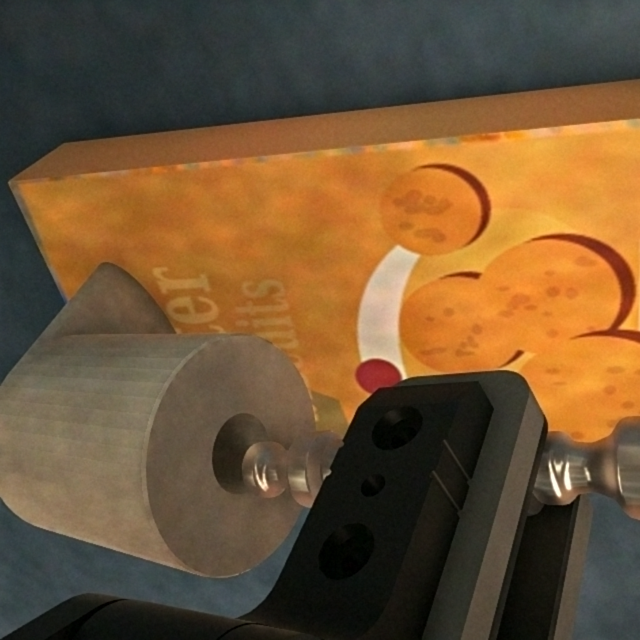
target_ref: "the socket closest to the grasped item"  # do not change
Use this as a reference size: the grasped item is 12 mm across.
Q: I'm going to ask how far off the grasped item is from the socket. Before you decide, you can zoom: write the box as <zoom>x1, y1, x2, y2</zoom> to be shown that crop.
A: <zoom>150, 340, 340, 530</zoom>
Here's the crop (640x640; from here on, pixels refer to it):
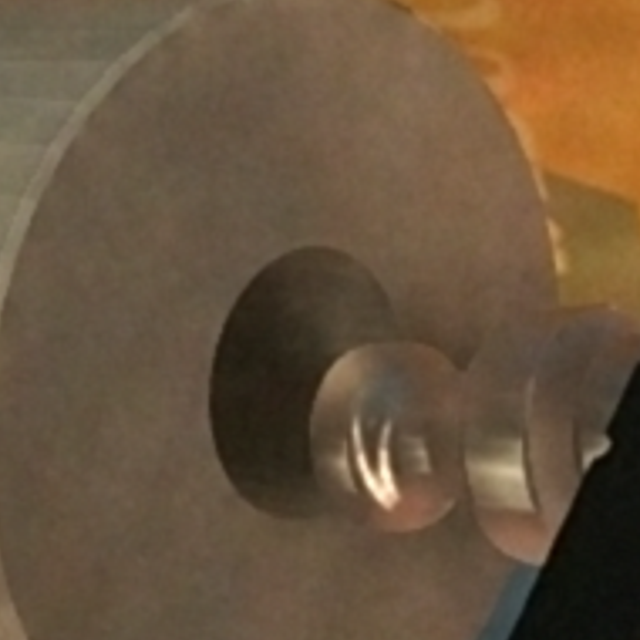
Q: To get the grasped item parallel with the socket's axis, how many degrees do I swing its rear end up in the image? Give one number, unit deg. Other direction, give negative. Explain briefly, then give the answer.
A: Leading end at x=355, y=435
10 mm back along its center line: x=508, y=434
If it were straight, that would be at x=507, y=458
The difference has a component of 24.1 px up in the image
At about 21.41 px/mm, that's 24.1 / 21.41 = 1.1 mm
Its rear end leans asin(1.1 / 10) = 6° that way, so its leading end points down in the image
Answer: -6
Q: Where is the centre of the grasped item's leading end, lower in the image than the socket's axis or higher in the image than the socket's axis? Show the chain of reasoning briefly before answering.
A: Leading end at x=355, y=435, socket at x=309, y=382
Gap along the axis ≈ 0.6 mm
Pushed straight in, it lands at x=347, y=434
Its miss has a component of 46.2 px down in the image
Scale that way ≈ 20.43 px/mm
Offset = 46.2 / 20.43 = 2.3 mm
Answer: Lower
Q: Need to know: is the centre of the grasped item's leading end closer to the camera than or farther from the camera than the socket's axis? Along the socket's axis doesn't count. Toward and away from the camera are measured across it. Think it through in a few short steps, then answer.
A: Leading end at x=355, y=435, socket at x=309, y=382
Gap along the axis ≈ 0.6 mm
Pushed straight in, it lands at x=347, y=434
Its miss has a component of 45.3 px farther from the camera
Scale that way ≈ 13.89 px/mm
Offset = 45.3 / 13.89 = 3.3 mm
Answer: Farther
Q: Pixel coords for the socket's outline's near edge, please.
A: x=211, y=367
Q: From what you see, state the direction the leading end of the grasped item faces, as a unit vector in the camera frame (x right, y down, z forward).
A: [-0.78, 0.13, 0.61]
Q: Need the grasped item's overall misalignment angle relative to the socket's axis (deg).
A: 6°
